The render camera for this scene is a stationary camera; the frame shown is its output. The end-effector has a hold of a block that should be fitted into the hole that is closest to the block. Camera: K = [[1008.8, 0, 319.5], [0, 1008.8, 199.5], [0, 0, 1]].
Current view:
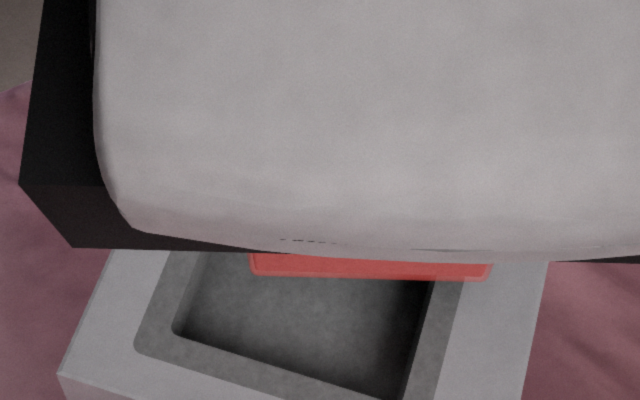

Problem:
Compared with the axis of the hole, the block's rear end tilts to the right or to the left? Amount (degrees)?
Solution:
left, 5.2 deg
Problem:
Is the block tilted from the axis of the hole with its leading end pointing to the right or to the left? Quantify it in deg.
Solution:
right, 5.2 deg
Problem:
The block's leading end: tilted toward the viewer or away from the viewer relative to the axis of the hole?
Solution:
away
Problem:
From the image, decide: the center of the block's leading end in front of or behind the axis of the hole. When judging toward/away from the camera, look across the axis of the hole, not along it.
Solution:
behind
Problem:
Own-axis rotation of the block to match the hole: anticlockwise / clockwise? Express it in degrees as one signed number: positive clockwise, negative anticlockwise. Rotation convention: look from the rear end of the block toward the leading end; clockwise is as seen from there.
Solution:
14.5
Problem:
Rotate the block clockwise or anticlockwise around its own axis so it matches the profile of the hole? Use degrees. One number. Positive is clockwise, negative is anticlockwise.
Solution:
14.5
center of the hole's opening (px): x=319, y=263
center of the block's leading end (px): x=371, y=174
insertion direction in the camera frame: [-0.09, 0.47, 0.88]
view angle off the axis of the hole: 25.2 deg
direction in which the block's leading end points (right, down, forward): [0.01, 0.44, 0.90]
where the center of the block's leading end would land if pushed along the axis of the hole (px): x=363, y=202
